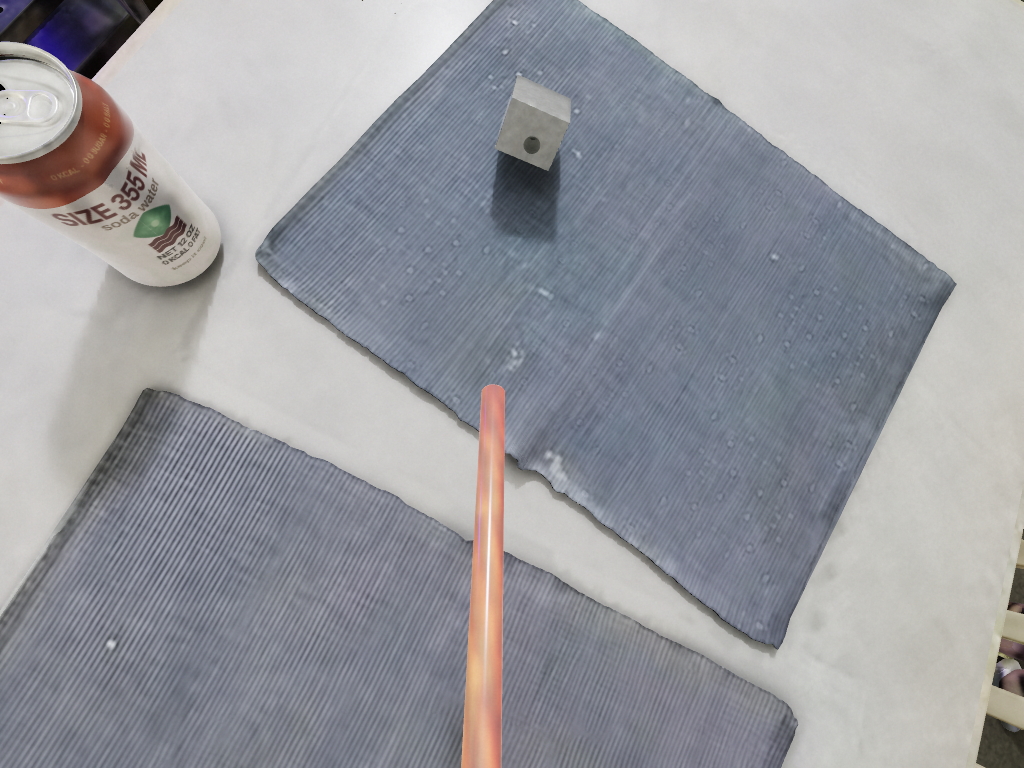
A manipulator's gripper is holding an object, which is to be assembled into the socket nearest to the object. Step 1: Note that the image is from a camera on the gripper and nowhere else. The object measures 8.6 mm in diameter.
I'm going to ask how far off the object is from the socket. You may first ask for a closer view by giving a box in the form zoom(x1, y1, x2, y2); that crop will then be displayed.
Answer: zoom(270, 0, 750, 480)
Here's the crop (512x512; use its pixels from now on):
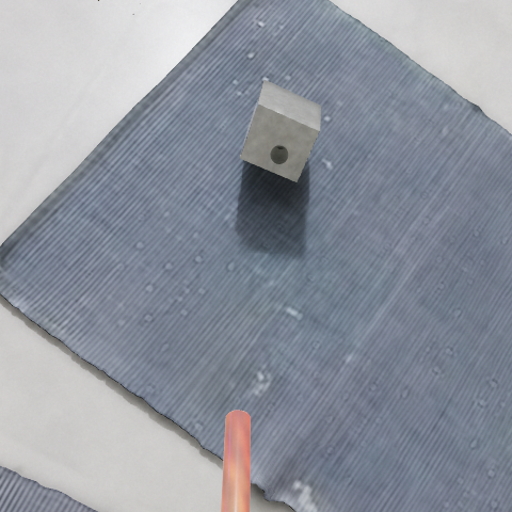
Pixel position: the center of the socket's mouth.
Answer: x=279, y=154
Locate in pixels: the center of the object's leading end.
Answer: x=238, y=417
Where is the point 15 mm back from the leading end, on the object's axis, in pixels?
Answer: x=237, y=452
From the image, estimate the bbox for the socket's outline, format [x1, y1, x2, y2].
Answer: [270, 145, 288, 164]
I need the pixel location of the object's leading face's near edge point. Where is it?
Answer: x=239, y=409
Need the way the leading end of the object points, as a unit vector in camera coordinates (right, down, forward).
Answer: [0.00, -0.75, 0.67]
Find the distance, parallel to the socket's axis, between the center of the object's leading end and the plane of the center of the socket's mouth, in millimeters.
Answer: 213.6 mm
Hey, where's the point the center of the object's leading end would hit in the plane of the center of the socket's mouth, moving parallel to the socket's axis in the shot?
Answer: x=279, y=150
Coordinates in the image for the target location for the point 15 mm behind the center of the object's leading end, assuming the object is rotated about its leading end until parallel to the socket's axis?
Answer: x=232, y=453
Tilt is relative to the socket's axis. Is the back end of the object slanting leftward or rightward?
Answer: It slants rightward.
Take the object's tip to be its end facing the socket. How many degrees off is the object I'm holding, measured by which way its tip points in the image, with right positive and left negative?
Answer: -5°
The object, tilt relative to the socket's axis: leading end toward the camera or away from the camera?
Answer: away
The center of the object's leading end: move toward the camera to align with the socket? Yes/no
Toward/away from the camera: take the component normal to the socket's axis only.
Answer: no
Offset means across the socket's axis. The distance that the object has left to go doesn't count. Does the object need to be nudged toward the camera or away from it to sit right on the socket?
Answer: Away from it
